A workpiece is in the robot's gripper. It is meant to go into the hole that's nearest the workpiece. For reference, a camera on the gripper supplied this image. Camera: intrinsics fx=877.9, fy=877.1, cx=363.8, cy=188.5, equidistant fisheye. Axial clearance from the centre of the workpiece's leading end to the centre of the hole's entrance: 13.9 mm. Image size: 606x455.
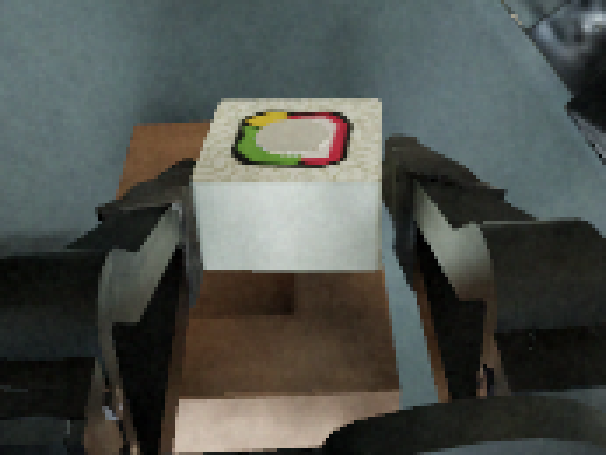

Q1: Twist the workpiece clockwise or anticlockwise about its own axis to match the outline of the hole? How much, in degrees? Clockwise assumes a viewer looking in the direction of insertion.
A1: Anticlockwise, 5 degrees

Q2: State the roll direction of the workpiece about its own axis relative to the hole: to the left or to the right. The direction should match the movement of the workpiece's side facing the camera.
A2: Left

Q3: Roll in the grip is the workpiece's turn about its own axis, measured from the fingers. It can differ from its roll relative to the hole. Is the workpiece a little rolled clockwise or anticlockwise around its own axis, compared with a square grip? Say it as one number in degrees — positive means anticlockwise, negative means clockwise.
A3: -6

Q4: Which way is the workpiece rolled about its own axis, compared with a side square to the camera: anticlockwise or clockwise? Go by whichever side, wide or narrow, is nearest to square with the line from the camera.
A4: Clockwise

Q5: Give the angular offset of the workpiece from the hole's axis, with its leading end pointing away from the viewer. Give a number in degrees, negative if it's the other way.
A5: -6

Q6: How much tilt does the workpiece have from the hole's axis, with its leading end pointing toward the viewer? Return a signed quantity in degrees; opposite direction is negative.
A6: 6

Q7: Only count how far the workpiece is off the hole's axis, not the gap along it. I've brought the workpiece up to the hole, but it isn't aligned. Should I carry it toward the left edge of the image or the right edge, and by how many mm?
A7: The left edge, 20.0 mm

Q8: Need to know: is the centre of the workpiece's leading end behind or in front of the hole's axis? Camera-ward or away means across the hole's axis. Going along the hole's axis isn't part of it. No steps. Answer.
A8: In front

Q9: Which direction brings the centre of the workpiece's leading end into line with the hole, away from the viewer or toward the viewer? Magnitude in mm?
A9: Away, 6.4 mm
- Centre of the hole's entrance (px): (214, 260)
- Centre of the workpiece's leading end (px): (297, 222)
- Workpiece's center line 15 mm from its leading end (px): (294, 164)
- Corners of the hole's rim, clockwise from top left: (144, 214), (293, 207), (296, 314), (124, 320)
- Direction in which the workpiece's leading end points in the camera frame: [0.01, 0.86, 0.51]
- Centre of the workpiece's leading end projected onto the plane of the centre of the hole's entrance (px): (300, 269)
